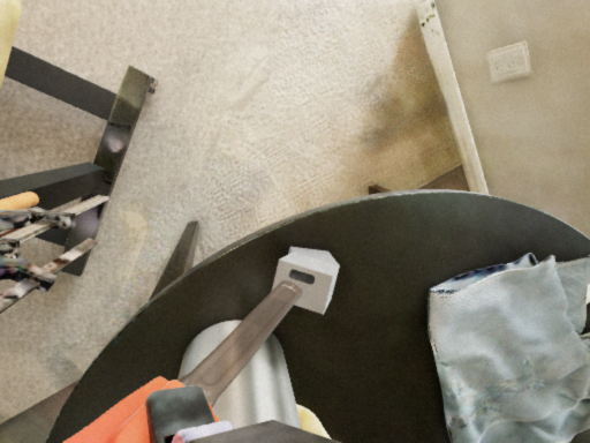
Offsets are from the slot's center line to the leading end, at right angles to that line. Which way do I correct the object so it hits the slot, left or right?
right

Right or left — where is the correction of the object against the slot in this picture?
Right

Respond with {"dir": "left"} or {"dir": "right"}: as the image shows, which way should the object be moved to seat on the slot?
{"dir": "right"}

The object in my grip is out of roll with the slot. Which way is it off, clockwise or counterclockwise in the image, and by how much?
Clockwise, by 13°.

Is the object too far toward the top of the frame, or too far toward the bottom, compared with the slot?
Too far toward the bottom

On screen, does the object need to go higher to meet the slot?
Yes

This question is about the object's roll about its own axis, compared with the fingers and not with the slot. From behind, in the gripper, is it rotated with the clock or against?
with

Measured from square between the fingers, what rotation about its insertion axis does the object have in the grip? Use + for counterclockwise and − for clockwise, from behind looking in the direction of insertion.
-8°

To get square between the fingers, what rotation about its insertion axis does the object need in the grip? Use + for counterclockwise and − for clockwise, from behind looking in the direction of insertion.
8°
